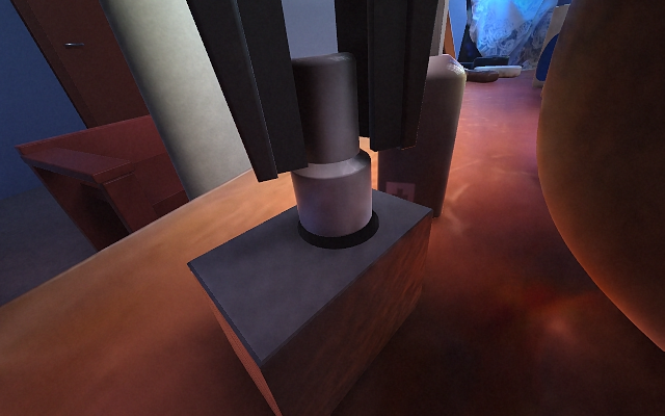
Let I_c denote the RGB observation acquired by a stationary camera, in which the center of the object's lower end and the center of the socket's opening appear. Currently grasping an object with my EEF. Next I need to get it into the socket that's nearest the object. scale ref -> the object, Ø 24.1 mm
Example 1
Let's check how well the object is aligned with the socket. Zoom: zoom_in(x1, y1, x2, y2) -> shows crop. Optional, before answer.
zoom_in(140, 40, 470, 370)
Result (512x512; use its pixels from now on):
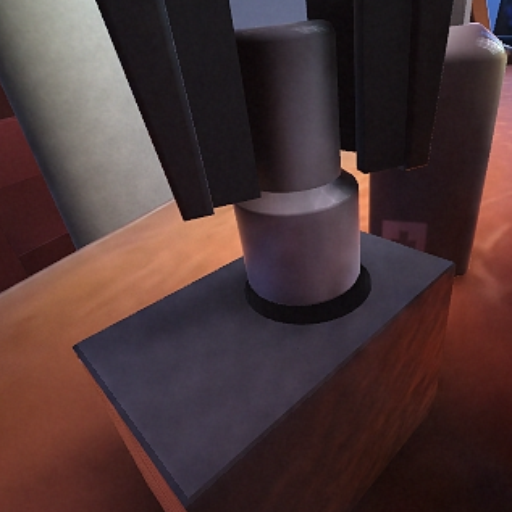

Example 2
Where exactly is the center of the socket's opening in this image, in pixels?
(307, 282)

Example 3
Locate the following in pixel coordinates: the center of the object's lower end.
(304, 272)

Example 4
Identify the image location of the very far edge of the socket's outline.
(304, 250)

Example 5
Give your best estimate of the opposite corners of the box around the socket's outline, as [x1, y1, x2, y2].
[244, 249, 371, 324]

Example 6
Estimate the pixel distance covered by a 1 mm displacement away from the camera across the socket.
2.7

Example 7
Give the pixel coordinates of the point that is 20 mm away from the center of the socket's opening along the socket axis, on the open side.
(299, 195)

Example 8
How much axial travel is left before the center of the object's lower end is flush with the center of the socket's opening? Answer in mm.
1.4 mm

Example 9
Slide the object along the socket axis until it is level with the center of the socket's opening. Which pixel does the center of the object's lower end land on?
(304, 277)

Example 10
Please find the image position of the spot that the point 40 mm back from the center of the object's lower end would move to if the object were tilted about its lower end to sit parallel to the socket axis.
(284, 68)

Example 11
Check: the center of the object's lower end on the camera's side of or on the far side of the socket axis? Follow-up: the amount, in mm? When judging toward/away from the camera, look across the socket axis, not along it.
Far side, 1.7 mm

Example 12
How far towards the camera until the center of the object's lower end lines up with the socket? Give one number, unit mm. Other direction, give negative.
+1.7

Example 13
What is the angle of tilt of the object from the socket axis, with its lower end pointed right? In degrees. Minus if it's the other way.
+1

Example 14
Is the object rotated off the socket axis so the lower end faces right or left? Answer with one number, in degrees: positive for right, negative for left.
+1

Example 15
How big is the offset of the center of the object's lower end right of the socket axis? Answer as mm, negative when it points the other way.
-0.5

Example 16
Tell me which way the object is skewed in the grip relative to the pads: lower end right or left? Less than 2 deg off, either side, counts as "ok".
ok

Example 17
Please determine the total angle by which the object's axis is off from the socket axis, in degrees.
1 deg
